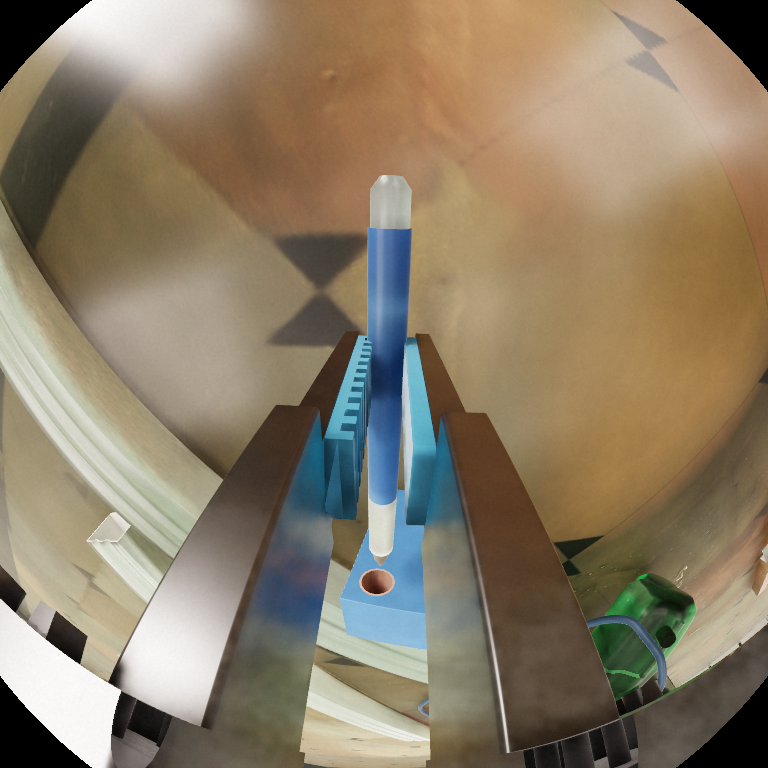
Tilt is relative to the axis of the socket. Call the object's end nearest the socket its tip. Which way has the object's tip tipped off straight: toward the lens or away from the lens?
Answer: Away from the lens, by 9°.
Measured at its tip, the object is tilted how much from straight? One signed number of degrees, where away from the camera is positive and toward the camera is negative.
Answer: +9°
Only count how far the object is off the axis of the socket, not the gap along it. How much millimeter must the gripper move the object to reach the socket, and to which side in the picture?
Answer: 1.9 mm to the left
